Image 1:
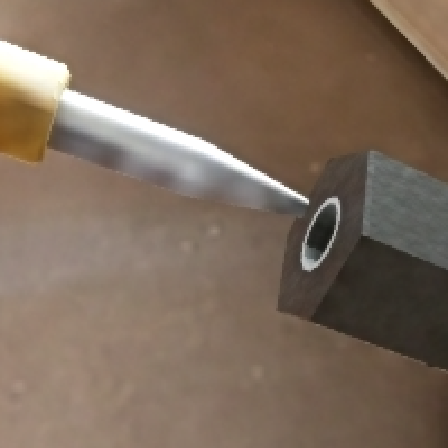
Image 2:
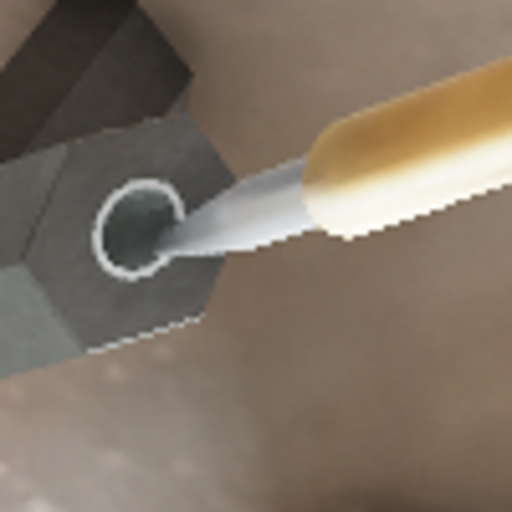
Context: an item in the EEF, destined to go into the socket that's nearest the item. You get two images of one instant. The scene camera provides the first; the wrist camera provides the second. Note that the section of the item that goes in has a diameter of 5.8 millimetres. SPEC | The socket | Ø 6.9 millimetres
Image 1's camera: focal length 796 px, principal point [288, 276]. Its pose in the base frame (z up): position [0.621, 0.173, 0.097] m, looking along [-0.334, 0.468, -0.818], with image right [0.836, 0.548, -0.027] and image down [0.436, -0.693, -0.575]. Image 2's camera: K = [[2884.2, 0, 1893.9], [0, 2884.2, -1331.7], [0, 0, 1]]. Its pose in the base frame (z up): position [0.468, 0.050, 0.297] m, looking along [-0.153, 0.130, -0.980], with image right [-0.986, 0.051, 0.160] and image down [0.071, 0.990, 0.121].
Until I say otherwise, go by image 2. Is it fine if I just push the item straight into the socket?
Not yet. Tilt the item's back end 4° toward the viewer, pivoting on its leading end. Shift the item 1.9 mm toward the top of the picture and 0.6 mm toward the viewer. Then push it straight in.
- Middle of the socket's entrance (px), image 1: [320, 233]
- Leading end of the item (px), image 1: [304, 208]
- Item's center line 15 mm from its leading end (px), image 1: [164, 157]
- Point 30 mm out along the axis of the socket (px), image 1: [29, 116]
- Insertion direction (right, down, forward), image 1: [0.88, 0.33, 0.34]
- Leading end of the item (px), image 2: [163, 244]
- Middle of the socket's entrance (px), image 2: [139, 228]
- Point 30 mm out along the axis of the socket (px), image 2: [336, 166]
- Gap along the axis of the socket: 2.3 mm
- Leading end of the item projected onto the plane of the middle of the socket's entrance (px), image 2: [148, 249]
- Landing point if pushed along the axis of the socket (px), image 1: [323, 216]
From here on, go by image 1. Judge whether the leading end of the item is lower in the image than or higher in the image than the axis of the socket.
Higher
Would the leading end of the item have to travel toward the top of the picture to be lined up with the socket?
No
